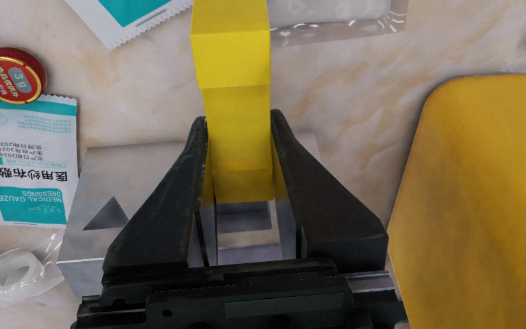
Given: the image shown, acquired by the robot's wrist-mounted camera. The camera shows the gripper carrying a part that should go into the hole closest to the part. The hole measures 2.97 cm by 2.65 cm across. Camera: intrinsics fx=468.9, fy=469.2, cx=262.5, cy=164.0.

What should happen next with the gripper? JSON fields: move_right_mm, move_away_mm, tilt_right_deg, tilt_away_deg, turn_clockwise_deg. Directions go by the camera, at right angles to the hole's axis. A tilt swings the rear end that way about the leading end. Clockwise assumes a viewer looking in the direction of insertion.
{"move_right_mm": -2.5, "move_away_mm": 5.8, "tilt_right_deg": 0, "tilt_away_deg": 2, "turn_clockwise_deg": -2}

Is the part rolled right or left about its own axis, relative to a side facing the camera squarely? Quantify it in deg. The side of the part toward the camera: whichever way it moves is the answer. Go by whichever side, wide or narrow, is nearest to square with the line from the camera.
left, 2 degrees

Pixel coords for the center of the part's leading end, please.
[244, 178]

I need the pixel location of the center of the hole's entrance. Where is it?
[240, 206]

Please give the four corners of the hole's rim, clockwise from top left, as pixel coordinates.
[212, 185], [266, 180], [272, 229], [212, 234]

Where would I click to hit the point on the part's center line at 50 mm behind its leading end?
[235, 81]

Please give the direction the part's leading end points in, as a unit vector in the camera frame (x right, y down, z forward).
[0.03, 0.69, 0.72]

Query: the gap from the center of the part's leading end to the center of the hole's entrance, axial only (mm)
24.0 mm

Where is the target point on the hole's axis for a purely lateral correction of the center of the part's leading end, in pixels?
[237, 169]

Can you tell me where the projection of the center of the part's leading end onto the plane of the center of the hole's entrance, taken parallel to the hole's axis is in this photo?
[247, 215]

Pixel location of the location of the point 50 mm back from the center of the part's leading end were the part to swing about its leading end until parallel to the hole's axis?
[235, 79]
